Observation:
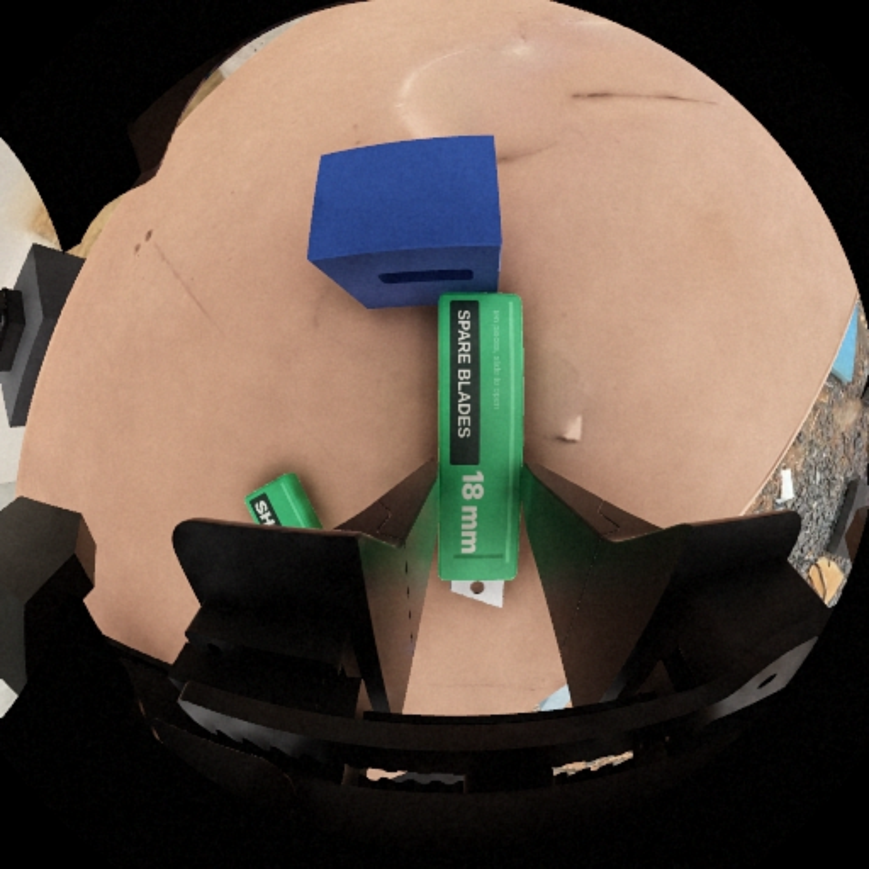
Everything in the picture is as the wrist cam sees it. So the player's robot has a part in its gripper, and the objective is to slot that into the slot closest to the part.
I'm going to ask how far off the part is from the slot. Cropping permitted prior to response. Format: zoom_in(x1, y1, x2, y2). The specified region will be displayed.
zoom_in(290, 220, 670, 600)
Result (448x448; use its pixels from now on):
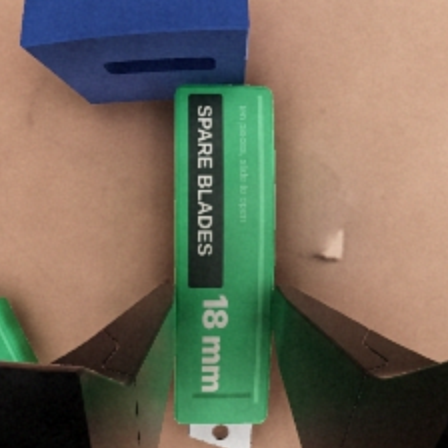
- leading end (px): [223, 87]
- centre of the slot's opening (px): [159, 65]
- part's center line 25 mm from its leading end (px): [224, 177]
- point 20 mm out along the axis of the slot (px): [159, 145]
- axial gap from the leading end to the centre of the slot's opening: 0.0011 m
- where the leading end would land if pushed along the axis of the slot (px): [223, 83]
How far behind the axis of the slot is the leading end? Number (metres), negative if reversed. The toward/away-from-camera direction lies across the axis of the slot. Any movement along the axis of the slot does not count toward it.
0.0144
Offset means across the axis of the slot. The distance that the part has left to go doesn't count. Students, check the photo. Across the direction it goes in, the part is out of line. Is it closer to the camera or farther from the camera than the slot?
Farther
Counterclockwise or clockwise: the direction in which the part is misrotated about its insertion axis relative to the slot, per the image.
clockwise
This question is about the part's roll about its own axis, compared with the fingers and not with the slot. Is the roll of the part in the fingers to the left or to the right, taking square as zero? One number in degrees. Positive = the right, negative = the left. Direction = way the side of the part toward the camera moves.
0
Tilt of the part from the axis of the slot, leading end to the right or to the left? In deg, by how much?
0°
